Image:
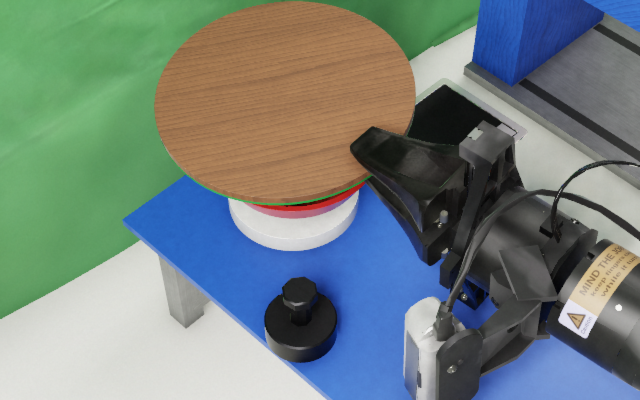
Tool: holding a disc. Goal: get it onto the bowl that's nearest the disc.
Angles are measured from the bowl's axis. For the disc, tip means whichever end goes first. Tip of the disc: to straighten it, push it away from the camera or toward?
Toward
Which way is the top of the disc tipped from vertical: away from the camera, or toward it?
toward
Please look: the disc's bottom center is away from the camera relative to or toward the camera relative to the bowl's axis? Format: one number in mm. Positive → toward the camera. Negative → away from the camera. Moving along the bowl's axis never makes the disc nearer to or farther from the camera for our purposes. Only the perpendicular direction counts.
-14
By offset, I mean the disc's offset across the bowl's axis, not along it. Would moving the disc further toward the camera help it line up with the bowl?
Yes
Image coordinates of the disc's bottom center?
[285, 100]
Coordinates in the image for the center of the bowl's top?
[294, 144]
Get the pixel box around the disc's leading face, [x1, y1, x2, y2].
[156, 9, 415, 205]
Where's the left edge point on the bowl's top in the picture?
[207, 147]
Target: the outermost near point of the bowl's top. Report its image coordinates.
[297, 211]
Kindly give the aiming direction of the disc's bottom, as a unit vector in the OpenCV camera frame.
[0.06, 0.59, 0.81]
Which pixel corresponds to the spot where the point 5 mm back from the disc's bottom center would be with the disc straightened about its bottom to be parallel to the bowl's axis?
[285, 94]
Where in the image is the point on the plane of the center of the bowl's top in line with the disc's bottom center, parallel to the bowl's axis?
[286, 128]
